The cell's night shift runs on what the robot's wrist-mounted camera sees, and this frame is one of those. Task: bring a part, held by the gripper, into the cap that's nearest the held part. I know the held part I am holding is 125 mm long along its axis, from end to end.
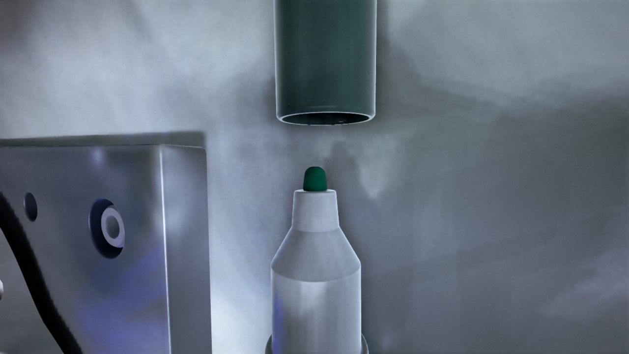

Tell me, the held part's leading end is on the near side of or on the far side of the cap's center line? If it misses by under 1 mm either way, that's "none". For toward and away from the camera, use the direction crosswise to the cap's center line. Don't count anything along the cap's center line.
Near side
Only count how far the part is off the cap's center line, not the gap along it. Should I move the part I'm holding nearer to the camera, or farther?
I should move it farther.
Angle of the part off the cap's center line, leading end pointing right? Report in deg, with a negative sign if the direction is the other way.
0
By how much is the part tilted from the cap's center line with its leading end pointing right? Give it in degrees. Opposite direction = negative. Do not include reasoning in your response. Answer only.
0
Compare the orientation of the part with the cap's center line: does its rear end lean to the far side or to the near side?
Near side
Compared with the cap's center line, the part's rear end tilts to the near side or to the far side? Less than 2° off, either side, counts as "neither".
Near side
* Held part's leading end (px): [314, 166]
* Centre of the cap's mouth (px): [325, 119]
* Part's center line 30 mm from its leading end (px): [316, 342]
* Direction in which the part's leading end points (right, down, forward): [-0.01, -1.00, -0.02]
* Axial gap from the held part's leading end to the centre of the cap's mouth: 8.1 mm
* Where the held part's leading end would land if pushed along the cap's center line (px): [314, 117]
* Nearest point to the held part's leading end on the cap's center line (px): [325, 165]
